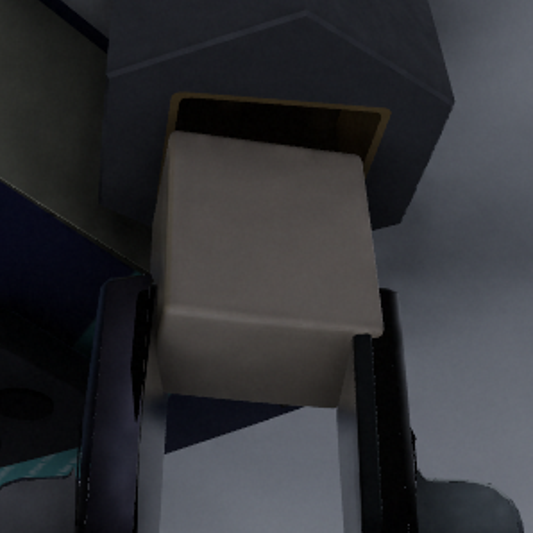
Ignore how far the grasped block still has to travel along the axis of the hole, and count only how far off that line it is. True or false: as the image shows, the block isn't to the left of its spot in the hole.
False

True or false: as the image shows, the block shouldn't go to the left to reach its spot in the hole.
True

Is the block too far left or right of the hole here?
left

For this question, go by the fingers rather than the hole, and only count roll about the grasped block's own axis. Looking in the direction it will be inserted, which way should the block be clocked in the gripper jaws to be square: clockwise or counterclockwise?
Counterclockwise

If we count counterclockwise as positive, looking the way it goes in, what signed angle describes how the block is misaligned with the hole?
-2°

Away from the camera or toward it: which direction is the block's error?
Away from the camera.

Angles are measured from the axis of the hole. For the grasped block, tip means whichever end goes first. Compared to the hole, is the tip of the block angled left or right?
Right.
